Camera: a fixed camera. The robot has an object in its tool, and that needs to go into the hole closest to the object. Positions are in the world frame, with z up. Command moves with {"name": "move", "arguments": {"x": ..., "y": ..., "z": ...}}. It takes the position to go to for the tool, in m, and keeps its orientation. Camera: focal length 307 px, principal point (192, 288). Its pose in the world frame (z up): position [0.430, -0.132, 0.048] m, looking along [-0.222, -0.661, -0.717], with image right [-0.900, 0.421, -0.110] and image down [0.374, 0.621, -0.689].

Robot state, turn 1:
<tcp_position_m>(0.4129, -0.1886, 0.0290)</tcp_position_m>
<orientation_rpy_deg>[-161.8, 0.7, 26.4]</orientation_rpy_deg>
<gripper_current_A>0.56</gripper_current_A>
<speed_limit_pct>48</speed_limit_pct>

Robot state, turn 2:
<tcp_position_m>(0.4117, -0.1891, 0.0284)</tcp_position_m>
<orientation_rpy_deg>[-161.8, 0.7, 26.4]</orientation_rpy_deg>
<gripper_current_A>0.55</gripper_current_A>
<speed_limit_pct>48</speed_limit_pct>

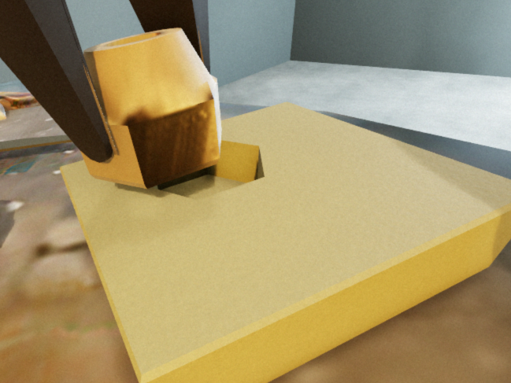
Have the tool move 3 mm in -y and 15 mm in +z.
{"name": "move", "arguments": {"x": 0.4117, "y": -0.1921, "z": 0.0434}}

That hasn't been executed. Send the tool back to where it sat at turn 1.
{"name": "move", "arguments": {"x": 0.4129, "y": -0.1886, "z": 0.0290}}
